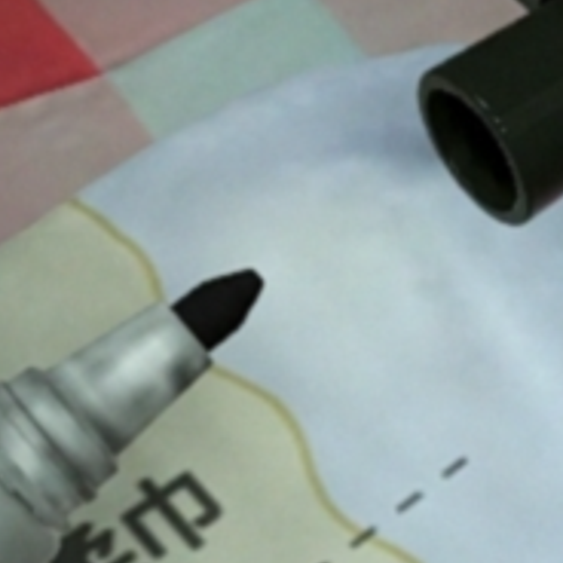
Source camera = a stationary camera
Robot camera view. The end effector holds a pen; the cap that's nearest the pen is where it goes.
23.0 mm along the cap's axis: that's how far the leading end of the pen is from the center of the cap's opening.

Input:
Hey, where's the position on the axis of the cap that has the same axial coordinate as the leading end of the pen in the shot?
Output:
(261, 286)
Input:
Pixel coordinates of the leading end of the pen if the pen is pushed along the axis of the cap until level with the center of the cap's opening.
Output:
(470, 139)
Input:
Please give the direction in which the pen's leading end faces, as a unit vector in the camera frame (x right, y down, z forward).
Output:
[0.74, -0.63, 0.24]
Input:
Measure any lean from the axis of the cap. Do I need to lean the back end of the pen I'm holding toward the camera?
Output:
Yes.
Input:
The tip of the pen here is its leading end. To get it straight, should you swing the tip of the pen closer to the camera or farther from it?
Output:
farther
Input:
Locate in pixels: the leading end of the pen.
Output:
(258, 275)
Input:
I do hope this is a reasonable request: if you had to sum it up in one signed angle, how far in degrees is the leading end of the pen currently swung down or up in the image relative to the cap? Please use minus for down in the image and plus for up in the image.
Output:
+5°
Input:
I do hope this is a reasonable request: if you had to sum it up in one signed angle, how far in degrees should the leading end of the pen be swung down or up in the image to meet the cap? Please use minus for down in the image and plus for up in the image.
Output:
-5°
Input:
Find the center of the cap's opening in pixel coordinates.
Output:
(471, 150)
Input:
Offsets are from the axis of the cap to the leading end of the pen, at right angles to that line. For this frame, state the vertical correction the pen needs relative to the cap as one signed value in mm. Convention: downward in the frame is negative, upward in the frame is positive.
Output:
-1 mm
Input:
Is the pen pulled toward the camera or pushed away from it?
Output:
pulled
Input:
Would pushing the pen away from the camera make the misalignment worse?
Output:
No
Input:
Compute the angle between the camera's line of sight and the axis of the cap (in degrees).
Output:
69
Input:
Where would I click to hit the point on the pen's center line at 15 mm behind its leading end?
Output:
(116, 387)
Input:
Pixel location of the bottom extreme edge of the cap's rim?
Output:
(510, 210)
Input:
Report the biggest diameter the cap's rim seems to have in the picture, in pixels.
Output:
142
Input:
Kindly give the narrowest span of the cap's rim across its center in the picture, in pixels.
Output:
51
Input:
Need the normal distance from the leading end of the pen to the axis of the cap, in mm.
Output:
2
